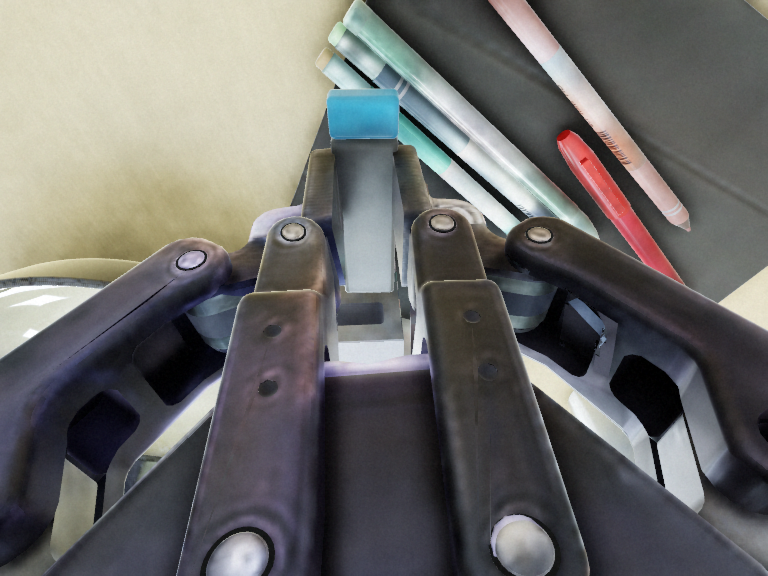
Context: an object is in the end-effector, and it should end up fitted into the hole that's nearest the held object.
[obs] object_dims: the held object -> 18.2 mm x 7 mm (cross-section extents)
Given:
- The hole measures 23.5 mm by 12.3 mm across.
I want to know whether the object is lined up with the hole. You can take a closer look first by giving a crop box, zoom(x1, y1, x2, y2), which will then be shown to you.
zoom(210, 40, 530, 360)
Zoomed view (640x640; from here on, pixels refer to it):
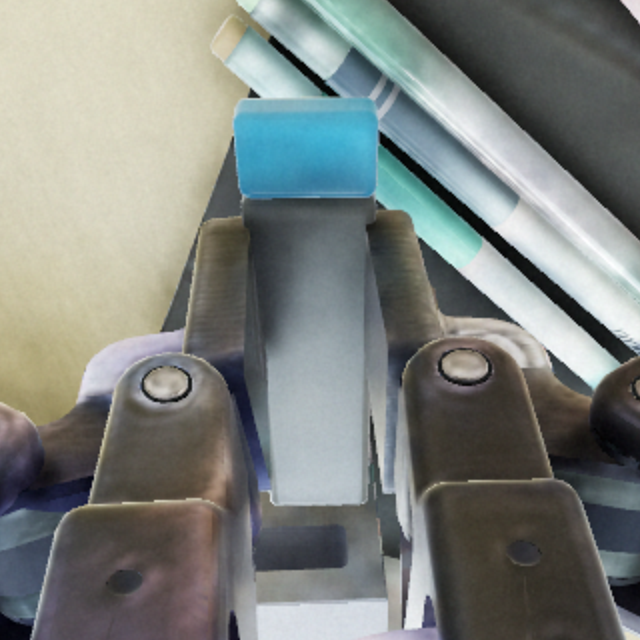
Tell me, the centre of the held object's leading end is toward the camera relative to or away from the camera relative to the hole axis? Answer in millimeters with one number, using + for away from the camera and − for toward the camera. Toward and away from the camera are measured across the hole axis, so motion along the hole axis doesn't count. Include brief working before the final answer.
Leading end at [319, 494], hole at [287, 547]
Gap along the axis ≈ 11.9 mm
Pushed straight in, it lands at [321, 540]
Its miss has a component of 5.5 px away from the camera
Scale that way ≈ 3.52 px/mm
Offset = 5.5 / 3.52 = 1.6 mm
Answer: 1.6
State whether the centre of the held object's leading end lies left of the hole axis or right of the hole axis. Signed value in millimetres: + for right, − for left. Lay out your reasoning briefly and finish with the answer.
Leading end at [319, 494], hole at [287, 547]
Gap along the axis ≈ 11.9 mm
Pushed straight in, it lands at [321, 540]
Its miss has a component of 33.6 px right
Scale that way ≈ 5.07 px/mm
Offset = 33.6 / 5.07 = 6.6 mm
Answer: 6.6
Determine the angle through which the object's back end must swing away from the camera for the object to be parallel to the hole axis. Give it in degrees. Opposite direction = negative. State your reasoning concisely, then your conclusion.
If it were straight, the object would be seen about 49° from end-on
It's seen about 43° from end-on
Its back end leans 49 - 43 = 6° toward the camera, so its leading end points away from the camera
Answer: 6
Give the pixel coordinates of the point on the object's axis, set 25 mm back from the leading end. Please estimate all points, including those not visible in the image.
[315, 392]
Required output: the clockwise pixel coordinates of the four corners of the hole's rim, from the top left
[229, 528], [346, 524], [349, 567], [225, 572]
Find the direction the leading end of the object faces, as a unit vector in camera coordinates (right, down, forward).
[0.00, 0.68, 0.74]
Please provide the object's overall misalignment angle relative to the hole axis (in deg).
7
